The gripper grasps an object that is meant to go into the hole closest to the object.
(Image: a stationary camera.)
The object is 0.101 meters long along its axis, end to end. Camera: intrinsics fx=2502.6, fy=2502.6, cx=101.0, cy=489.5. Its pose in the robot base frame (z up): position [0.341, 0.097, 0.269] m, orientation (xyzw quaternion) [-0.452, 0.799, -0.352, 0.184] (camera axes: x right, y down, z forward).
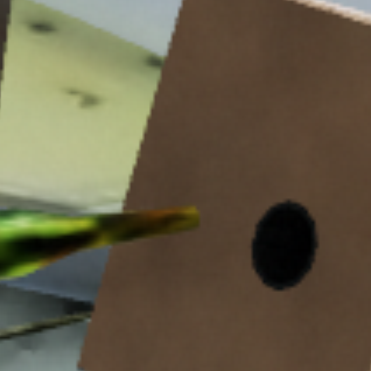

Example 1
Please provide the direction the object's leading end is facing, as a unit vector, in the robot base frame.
[0.01, -0.97, -0.23]

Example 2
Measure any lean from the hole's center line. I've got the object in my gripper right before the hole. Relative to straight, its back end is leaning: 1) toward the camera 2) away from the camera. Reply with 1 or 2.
2

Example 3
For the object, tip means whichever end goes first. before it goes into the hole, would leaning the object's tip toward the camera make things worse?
yes

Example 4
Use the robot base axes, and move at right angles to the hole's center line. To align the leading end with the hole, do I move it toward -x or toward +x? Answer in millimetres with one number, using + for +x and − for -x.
-2.8

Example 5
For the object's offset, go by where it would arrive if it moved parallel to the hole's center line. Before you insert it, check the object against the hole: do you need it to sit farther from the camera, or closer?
Closer

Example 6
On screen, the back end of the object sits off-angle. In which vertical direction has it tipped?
Down

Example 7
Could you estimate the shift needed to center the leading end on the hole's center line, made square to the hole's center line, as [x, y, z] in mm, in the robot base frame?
[-2.8, 0.1, -0.2]

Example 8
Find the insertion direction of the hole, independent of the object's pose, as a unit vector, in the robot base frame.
[0.00, -0.87, -0.49]

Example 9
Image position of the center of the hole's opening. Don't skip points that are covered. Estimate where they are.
[284, 245]

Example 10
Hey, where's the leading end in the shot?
[191, 217]

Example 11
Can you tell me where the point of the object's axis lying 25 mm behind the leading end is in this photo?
[18, 242]

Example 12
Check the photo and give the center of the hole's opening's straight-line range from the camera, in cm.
31.3 cm

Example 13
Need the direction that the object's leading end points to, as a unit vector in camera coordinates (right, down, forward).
[0.82, -0.18, 0.54]

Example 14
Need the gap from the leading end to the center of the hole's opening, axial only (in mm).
14.2 mm

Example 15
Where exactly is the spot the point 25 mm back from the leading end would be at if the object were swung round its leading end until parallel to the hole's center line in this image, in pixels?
[36, 189]

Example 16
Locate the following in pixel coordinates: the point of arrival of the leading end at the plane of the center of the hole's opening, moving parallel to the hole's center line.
[272, 232]
